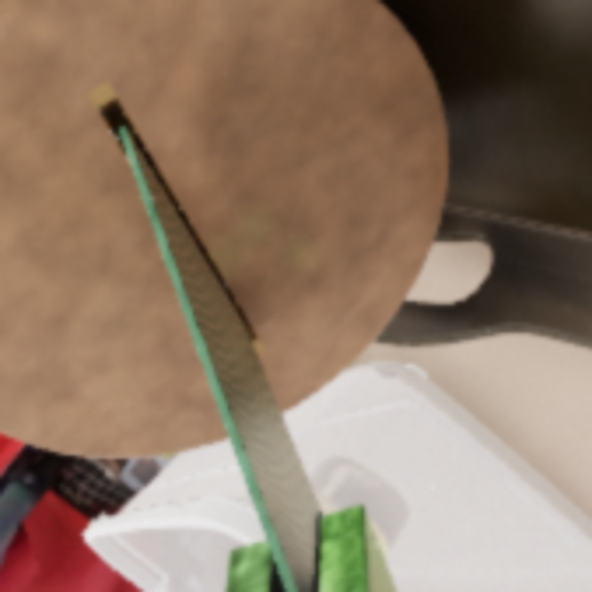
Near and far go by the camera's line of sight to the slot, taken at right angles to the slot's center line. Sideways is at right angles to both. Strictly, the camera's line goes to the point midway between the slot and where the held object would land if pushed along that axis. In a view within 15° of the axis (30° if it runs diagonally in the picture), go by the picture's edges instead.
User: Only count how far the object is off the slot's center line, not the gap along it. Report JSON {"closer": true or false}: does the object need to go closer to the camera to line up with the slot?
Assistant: {"closer": false}
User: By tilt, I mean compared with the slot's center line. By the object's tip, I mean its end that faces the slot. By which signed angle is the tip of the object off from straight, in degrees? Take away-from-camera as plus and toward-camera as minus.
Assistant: -10°
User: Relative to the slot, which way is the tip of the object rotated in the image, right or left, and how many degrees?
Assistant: Right, 7 degrees
